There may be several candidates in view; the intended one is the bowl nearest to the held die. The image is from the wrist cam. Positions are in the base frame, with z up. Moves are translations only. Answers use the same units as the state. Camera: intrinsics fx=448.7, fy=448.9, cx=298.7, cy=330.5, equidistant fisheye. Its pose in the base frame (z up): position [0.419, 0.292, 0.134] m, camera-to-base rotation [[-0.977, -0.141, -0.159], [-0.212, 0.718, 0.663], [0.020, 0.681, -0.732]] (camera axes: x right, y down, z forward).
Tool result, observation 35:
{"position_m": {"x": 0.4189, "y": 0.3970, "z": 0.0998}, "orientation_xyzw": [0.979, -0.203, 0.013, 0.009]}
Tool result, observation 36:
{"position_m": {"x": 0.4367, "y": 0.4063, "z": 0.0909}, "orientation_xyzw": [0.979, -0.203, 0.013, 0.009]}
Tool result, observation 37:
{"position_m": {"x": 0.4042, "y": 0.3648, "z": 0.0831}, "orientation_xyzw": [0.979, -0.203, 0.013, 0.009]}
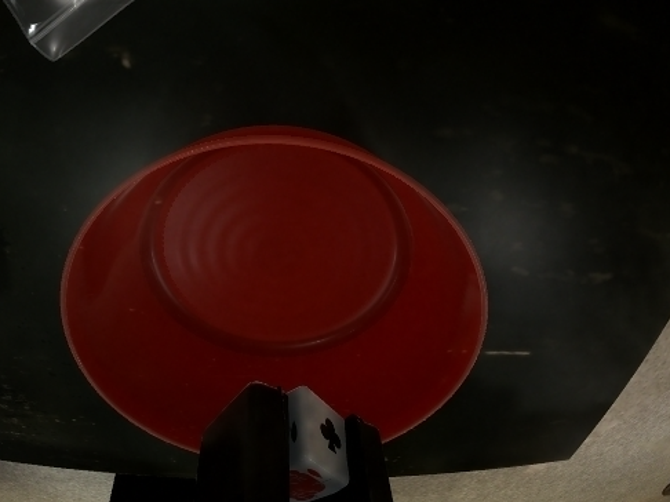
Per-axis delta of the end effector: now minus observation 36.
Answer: {"x": -0.0325, "y": -0.0415, "z": -0.0078}
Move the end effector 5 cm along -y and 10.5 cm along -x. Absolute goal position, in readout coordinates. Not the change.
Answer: {"x": 0.2992, "y": 0.3148, "z": 0.0831}
